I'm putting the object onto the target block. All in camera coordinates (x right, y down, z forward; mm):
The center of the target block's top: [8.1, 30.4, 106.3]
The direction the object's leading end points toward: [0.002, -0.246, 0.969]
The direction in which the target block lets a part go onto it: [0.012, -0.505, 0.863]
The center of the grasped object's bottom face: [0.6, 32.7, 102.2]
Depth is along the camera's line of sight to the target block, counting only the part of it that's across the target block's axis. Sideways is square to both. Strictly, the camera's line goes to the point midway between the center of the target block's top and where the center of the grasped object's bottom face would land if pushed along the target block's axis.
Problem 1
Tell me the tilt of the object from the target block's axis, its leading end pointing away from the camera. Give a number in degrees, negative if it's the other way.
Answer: 16
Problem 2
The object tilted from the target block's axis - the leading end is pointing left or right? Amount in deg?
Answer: Left, 1°
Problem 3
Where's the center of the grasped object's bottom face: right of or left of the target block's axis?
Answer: Left
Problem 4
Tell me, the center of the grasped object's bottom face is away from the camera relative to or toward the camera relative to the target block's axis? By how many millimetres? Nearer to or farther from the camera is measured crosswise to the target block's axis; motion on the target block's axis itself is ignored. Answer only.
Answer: Toward, 0.4 mm
